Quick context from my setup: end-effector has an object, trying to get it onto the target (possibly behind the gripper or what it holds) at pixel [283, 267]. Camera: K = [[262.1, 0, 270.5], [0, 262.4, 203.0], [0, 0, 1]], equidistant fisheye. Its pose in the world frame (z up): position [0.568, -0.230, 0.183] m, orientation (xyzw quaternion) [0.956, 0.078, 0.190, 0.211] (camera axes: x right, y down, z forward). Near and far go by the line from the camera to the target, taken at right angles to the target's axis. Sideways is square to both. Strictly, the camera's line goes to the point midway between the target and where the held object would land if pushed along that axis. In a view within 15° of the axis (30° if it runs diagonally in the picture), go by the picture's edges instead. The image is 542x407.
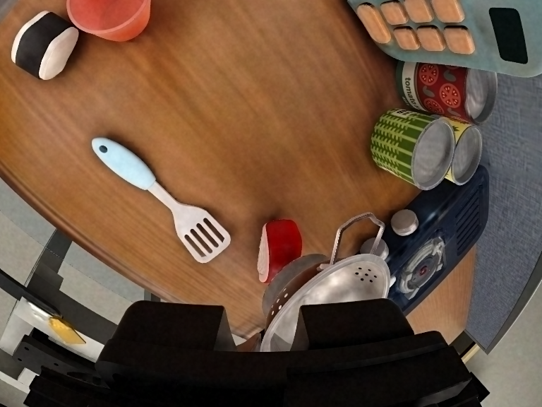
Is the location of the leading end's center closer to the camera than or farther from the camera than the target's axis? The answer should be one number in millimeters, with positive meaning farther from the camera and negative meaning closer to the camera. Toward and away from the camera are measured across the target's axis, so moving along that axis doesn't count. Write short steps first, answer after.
Leading end at [300, 290], target at [283, 267]
Gap along the axis ≈ 28.4 mm
Pushed straight on, it lands at [285, 266]
Its miss has a component of 0.4 px closer to the camera
Scale that way ≈ 0.89 px/mm
Offset = 0.4 / 0.89 = 0.4 mm
Answer: -0.4

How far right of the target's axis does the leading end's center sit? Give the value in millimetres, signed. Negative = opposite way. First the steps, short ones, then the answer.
Leading end at [300, 290], target at [283, 267]
Gap along the axis ≈ 28.4 mm
Pushed straight on, it lands at [285, 266]
Its miss has a component of 3.0 px right
Scale that way ≈ 1.29 px/mm
Offset = 3.0 / 1.29 = 2.3 mm
Answer: +2.3

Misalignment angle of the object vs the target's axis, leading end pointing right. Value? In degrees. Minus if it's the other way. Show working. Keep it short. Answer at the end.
Leading end at [300, 290]
10 mm back along its center line: [308, 299]
If it were straight, that would be at [306, 300]
The difference has a component of 2.4 px right
At about 1.49 px/mm, that's 2.4 / 1.49 = 1.6 mm
Its back end leans asin(1.6 / 10) = 9° that way, so its leading end points left
Answer: -9

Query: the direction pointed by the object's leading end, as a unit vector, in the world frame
[-0.12, -0.11, -0.99]

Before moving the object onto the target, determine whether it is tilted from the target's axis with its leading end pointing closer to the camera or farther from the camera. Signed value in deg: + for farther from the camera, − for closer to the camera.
+1

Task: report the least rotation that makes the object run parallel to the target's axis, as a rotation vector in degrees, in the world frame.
[6, -7, 0]

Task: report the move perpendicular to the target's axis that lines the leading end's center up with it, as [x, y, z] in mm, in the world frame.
[-1.6, -1.8, 0.0]
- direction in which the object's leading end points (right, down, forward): [-0.46, -0.33, 0.82]
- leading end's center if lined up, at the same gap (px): [297, 292]
